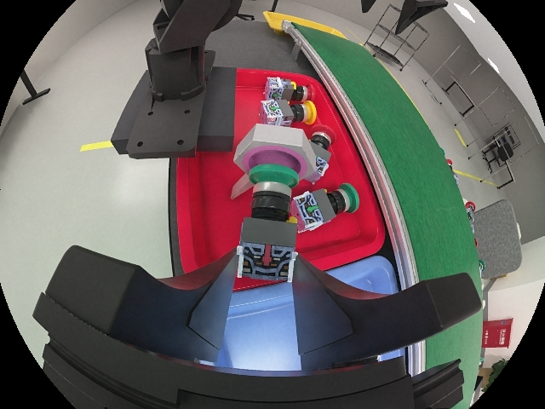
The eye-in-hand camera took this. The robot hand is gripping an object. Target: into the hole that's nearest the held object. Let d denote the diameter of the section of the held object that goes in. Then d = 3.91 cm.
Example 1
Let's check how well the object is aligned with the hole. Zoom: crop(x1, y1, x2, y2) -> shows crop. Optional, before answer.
crop(140, 110, 380, 350)
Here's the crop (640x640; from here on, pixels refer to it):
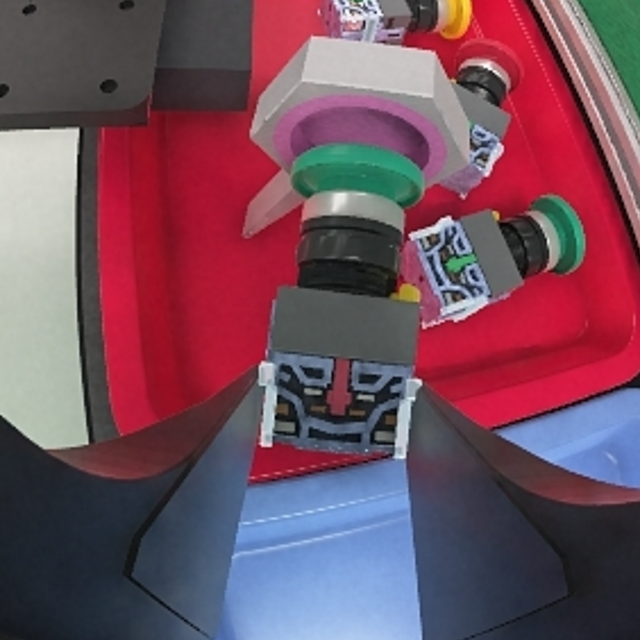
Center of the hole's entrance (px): (359, 150)
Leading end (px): (359, 165)
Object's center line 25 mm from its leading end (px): (350, 246)
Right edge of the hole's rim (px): (428, 160)
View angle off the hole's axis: 56°
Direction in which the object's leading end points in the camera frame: [0.10, -0.96, 0.25]
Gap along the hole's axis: 3.1 mm
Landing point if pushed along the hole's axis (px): (360, 157)
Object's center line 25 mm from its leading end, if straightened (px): (349, 242)
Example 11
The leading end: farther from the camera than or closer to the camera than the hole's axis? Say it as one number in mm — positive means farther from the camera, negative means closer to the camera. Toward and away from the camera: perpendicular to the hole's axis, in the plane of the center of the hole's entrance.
3.3
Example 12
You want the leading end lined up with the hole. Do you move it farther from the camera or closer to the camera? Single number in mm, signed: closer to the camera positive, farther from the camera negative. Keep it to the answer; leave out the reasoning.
3.3
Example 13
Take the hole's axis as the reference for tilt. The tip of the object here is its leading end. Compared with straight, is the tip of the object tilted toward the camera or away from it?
The tip is tilted 8° toward the camera.
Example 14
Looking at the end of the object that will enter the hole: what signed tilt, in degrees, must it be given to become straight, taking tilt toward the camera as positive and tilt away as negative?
-8°
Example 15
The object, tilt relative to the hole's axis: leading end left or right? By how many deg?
1° left
